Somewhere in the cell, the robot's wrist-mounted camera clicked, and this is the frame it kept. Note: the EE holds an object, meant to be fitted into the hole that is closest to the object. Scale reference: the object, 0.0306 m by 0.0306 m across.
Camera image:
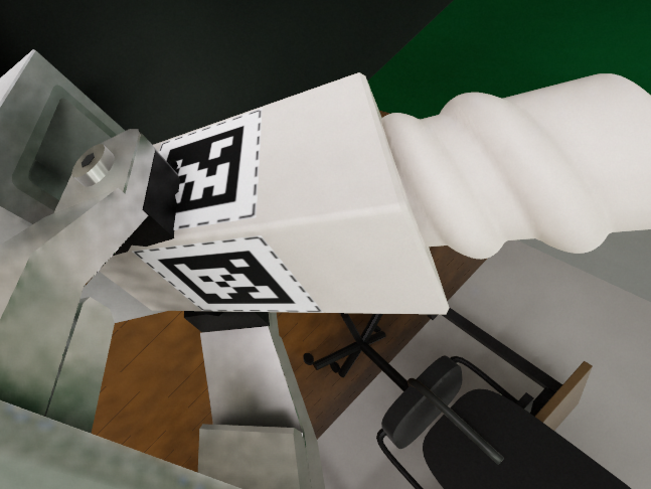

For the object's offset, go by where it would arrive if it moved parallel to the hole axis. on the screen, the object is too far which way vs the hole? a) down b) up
a

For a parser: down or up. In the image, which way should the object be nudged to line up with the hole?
up

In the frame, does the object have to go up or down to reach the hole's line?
It has to go up in the frame.

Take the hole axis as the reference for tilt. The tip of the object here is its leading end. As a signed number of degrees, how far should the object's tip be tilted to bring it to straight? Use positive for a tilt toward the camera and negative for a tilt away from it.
+6.8°

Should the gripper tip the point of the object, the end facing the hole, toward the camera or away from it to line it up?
Toward the camera

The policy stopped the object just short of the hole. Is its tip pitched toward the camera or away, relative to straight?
Its tip is pitched away from the camera.

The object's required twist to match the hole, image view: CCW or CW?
CCW

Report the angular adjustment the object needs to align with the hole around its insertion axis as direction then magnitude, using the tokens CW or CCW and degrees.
CCW 6.3

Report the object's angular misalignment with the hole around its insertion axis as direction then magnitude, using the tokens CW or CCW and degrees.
CW 6.3

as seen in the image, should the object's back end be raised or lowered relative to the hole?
it should be raised.

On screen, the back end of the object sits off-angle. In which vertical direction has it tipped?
Down
